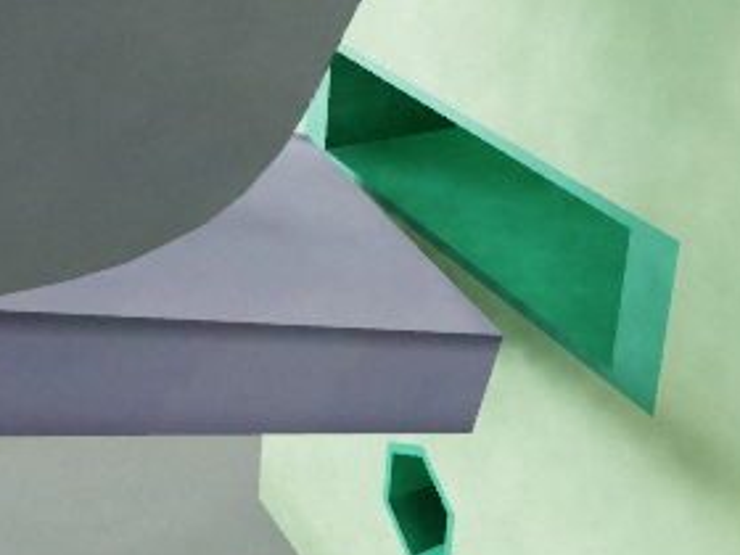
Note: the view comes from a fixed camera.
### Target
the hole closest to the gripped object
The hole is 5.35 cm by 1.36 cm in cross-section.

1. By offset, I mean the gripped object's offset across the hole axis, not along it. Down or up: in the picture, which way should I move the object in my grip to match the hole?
up
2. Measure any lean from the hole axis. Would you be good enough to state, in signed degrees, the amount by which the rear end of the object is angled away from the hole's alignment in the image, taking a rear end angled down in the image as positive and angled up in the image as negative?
-16°
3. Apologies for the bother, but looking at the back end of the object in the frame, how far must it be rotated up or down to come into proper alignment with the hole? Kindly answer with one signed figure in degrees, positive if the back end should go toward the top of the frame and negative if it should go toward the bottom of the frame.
-16°
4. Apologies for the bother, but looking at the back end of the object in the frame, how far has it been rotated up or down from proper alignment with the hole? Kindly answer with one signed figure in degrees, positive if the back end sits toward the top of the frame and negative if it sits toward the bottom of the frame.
+16°
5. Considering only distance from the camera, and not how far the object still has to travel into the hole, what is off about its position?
It is too far from the camera
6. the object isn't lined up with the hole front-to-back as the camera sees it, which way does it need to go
forward, toward the camera
